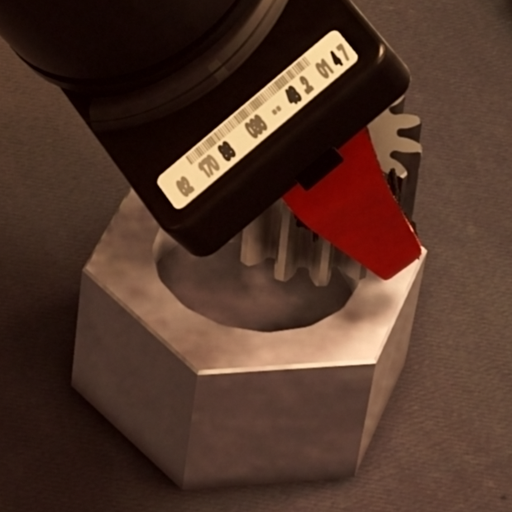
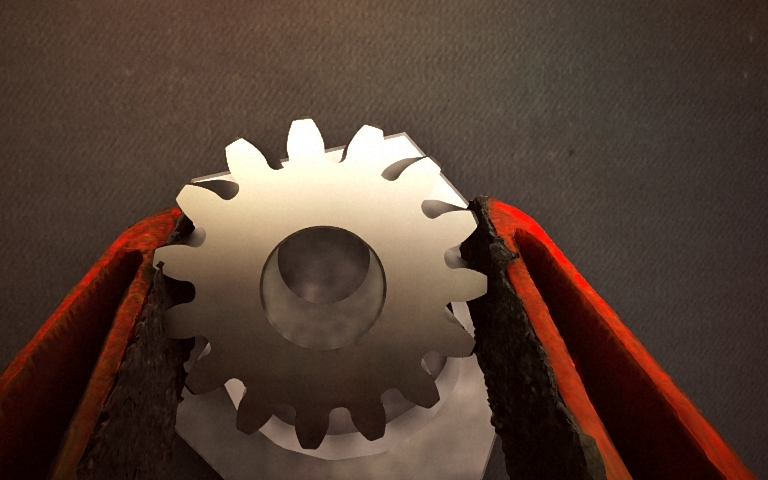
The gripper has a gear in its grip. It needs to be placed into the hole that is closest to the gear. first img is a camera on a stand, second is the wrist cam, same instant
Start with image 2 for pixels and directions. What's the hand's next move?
Tilt the gear's back end 3° up in the image, pivoting on its leading end. Move the gear 3 mm right and 14 mm down in the image. Then push it straight in.
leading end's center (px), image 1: (311, 215)
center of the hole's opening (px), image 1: (257, 258)
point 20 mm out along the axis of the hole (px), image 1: (267, 187)
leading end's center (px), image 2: (324, 258)
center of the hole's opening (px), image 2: (341, 336)
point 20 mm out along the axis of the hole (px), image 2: (343, 367)
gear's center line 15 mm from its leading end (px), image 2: (323, 274)
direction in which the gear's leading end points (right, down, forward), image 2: [-0.09, -0.12, 0.99]
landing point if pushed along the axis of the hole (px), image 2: (324, 255)
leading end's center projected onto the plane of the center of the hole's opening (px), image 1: (308, 232)
